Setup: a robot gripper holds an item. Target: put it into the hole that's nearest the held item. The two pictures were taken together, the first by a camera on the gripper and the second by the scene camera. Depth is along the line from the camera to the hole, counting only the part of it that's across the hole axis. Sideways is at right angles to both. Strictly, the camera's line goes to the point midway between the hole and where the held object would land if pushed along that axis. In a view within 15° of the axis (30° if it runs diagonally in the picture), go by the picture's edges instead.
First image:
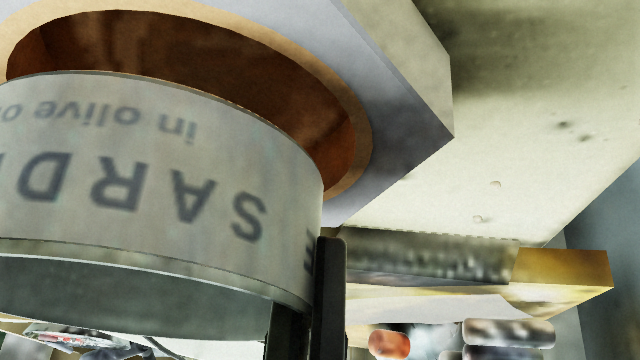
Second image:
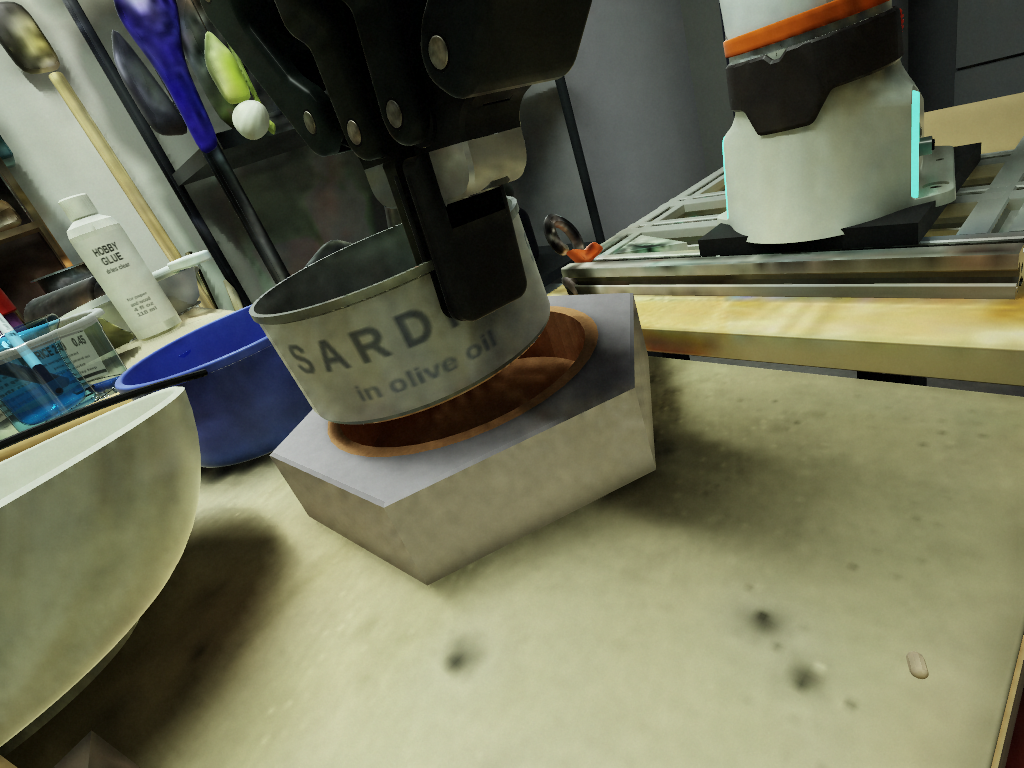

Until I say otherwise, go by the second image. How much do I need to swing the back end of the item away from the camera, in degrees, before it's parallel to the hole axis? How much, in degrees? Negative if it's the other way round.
1

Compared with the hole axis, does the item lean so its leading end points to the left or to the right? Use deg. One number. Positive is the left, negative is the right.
-1

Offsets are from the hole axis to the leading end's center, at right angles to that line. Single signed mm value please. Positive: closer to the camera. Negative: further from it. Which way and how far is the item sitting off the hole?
-4.2

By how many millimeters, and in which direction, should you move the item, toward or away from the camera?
4.2 mm toward the camera

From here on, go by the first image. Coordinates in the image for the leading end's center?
(163, 171)

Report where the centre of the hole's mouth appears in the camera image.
(192, 139)

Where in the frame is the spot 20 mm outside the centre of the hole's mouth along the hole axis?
(174, 211)

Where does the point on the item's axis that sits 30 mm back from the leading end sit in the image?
(135, 289)

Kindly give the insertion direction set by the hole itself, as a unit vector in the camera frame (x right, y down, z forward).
[0.08, -0.88, 0.47]

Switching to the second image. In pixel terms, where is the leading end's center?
(432, 350)

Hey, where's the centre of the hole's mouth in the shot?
(460, 368)

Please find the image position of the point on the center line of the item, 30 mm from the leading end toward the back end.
(392, 264)

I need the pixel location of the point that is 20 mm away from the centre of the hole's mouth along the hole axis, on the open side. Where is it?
(437, 312)

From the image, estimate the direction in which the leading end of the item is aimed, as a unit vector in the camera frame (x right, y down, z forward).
[0.33, 0.83, 0.45]

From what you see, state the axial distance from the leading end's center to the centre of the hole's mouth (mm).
7.8 mm

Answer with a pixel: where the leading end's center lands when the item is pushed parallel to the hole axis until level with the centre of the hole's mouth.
(441, 370)

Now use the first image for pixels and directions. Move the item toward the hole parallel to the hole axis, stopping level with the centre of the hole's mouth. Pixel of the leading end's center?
(170, 145)

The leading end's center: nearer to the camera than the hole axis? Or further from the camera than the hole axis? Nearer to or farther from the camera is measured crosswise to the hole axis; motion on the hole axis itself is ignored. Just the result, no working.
Further

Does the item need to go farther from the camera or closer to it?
Closer to the camera, by 5.6 mm.

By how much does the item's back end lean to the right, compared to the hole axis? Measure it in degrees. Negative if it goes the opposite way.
1

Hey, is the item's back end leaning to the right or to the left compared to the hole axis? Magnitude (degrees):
Right, 1°
